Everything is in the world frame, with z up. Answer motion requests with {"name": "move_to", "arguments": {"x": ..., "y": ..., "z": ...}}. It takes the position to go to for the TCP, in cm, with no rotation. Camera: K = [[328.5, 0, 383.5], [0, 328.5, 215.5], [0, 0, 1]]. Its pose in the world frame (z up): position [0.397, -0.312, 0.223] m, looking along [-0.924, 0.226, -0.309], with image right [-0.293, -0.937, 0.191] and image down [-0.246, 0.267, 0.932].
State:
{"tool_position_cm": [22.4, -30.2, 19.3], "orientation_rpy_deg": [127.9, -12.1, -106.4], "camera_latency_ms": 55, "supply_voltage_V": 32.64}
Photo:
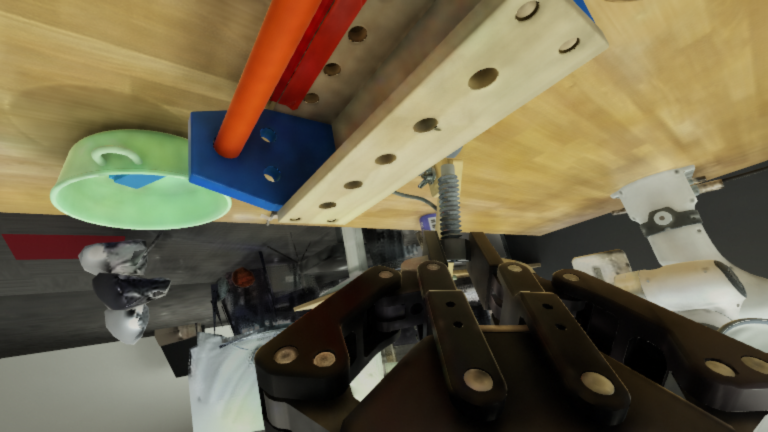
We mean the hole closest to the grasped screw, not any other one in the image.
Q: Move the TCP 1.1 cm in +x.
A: {"name": "move_to", "arguments": {"x": 23.5, "y": -30.2, "z": 19.3}}
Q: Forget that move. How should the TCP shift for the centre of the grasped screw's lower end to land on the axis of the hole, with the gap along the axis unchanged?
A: {"name": "move_to", "arguments": {"x": 22.2, "y": -29.6, "z": 19.3}}
